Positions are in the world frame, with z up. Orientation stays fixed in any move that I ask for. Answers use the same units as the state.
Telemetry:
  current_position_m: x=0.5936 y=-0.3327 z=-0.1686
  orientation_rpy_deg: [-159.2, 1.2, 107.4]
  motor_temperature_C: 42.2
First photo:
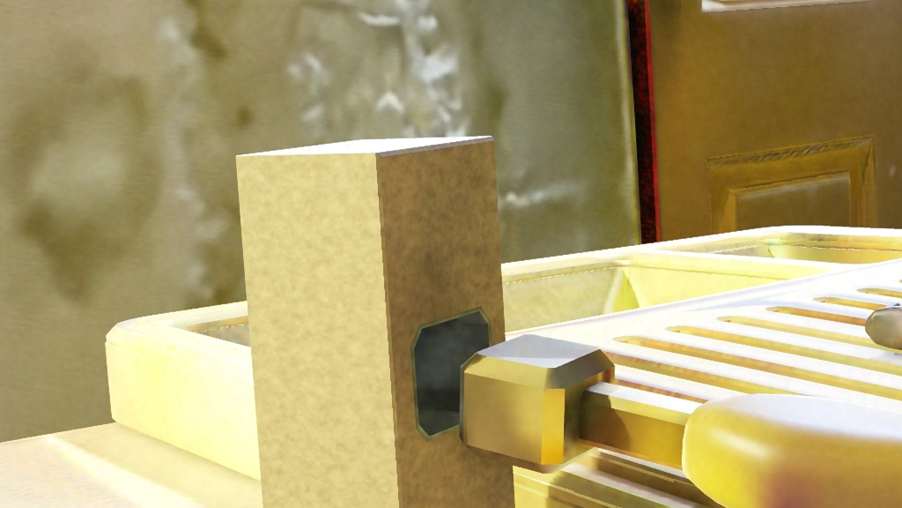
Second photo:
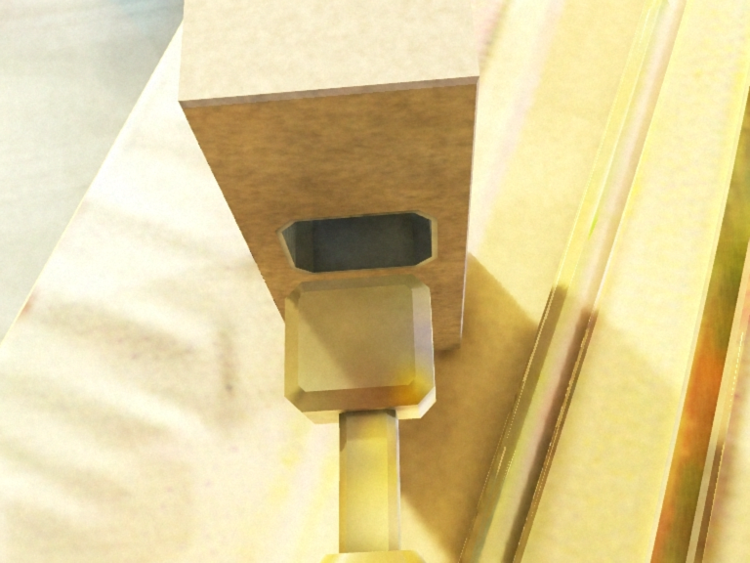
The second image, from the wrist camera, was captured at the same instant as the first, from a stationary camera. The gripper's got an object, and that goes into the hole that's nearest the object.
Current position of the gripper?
x=0.5936 y=-0.3327 z=-0.1686

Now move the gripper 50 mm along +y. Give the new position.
x=0.5936 y=-0.2827 z=-0.1686

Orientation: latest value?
[-159.2, 1.2, 107.4]
